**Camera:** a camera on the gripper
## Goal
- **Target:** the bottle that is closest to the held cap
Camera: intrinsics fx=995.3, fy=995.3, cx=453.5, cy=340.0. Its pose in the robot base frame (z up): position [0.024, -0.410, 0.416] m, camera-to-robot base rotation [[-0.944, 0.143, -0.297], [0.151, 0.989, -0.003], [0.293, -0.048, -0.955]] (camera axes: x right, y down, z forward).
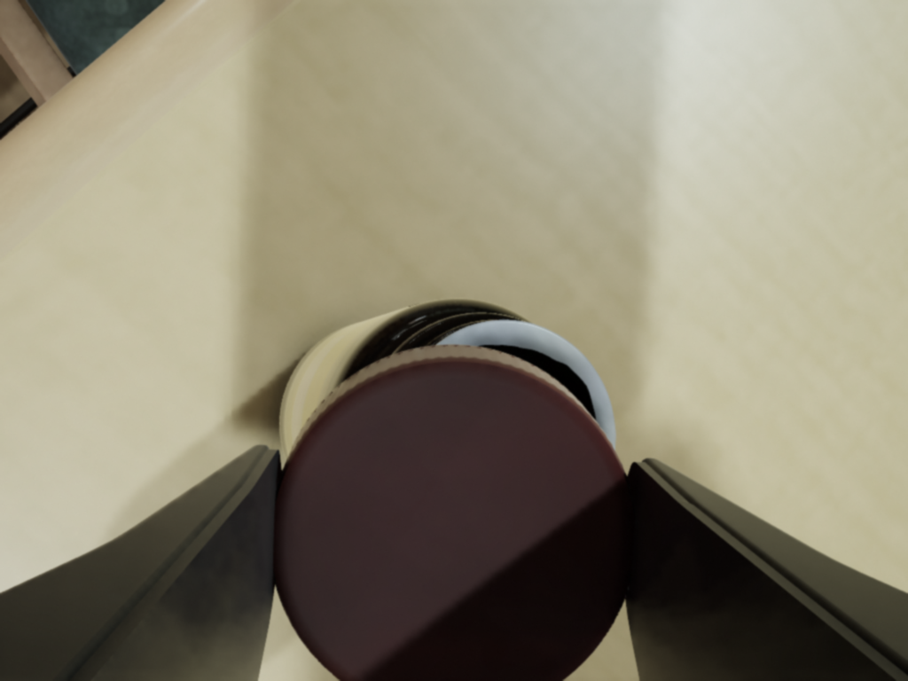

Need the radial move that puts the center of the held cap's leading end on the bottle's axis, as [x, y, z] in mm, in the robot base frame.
[-18.2, -4.6, 0.0]
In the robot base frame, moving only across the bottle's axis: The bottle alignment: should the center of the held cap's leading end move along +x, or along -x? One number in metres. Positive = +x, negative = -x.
-0.018
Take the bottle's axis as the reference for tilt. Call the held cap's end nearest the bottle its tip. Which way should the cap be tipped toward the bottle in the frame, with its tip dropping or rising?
dropping
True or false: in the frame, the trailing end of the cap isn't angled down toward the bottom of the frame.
False
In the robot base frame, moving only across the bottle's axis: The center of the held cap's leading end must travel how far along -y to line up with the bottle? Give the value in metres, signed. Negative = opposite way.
0.005
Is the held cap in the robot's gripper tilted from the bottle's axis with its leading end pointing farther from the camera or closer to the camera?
Farther
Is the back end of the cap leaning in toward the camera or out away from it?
toward
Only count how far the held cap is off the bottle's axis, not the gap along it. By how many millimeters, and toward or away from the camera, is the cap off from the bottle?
15 mm toward the camera.
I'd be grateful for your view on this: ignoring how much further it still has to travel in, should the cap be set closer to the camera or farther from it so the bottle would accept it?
farther
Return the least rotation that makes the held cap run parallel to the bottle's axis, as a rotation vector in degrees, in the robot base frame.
[6, -16, 0]
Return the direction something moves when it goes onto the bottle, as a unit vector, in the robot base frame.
[0.00, 0.00, -1.00]
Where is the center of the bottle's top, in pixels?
(507, 439)
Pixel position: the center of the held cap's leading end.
(450, 514)
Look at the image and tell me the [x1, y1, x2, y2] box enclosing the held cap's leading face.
[279, 345, 619, 678]
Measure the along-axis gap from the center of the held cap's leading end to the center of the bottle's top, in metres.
0.027 m
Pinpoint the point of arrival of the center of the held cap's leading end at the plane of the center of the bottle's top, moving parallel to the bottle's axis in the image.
(396, 492)
